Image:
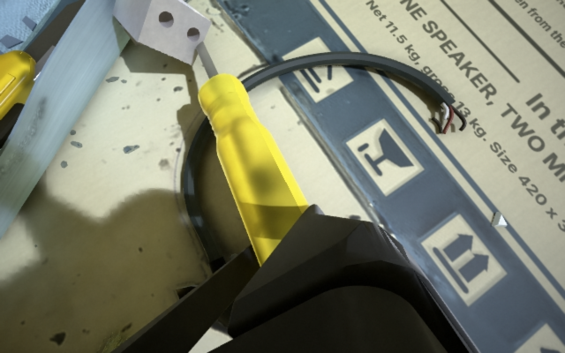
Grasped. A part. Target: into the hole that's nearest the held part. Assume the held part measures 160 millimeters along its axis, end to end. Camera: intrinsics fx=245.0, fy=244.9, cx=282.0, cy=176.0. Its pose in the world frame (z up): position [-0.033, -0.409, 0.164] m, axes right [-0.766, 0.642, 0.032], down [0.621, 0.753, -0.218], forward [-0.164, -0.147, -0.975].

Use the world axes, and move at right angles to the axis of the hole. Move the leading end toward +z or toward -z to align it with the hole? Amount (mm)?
+z, 5 mm
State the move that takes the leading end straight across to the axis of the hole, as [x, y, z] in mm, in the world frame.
[-0.3, -1.5, 4.8]
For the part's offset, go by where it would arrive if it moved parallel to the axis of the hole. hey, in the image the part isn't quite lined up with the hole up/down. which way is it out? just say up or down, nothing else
down
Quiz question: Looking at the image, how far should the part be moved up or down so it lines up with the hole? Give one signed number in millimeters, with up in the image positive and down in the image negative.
+2 mm
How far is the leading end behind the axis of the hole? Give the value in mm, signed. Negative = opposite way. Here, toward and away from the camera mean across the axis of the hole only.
5
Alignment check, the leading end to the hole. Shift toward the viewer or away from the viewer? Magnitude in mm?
toward, 5 mm
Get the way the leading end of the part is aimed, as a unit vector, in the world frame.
[-0.26, -0.93, -0.25]
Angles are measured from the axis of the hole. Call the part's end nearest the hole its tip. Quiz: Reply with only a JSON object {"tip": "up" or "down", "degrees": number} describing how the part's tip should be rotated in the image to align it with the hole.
{"tip": "down", "degrees": 15}
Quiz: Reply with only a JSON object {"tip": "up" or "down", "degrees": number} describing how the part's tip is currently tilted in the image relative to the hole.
{"tip": "up", "degrees": 15}
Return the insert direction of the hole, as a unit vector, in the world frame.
[0.00, -0.95, -0.31]
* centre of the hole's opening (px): (193, 34)
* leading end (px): (199, 44)
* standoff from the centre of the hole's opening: 3 mm
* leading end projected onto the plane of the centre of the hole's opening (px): (197, 42)
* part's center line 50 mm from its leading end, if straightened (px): (242, 81)
